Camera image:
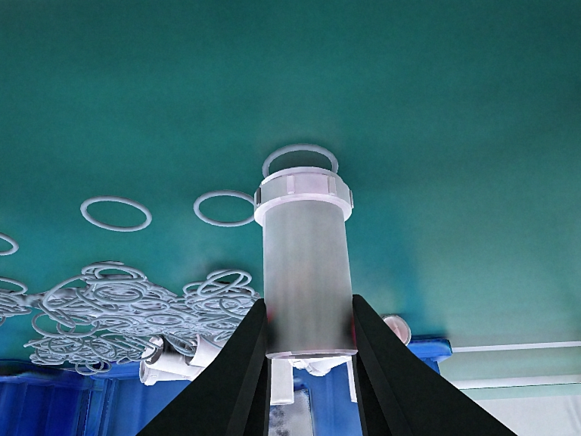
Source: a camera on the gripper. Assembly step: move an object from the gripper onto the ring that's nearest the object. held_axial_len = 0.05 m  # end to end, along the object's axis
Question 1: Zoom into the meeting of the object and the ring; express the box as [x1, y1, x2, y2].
[120, 20, 470, 370]
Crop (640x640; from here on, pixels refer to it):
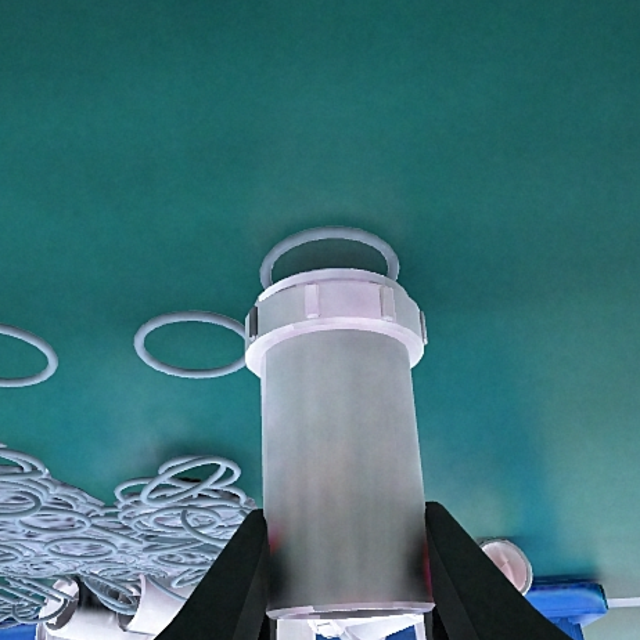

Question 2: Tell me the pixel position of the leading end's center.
[331, 305]

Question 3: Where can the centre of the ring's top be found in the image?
[329, 278]

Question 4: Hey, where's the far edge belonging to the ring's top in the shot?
[332, 316]

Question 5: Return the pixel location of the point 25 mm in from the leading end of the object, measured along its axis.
[340, 445]

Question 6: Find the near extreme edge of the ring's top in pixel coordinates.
[326, 232]

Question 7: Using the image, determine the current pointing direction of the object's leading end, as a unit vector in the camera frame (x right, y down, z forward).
[-0.04, -0.92, 0.39]

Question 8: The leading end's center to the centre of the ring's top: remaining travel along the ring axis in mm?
4.6 mm

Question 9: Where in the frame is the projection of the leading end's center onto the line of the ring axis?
[331, 299]

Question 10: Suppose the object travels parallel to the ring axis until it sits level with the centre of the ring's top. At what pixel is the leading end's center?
[329, 283]

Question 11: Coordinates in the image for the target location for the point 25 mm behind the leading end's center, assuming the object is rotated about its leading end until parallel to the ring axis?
[340, 438]

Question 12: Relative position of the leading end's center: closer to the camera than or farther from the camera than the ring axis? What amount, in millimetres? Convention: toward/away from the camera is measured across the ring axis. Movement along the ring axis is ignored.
1.7 mm farther

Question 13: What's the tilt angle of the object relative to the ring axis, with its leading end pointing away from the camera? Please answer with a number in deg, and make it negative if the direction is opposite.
-7
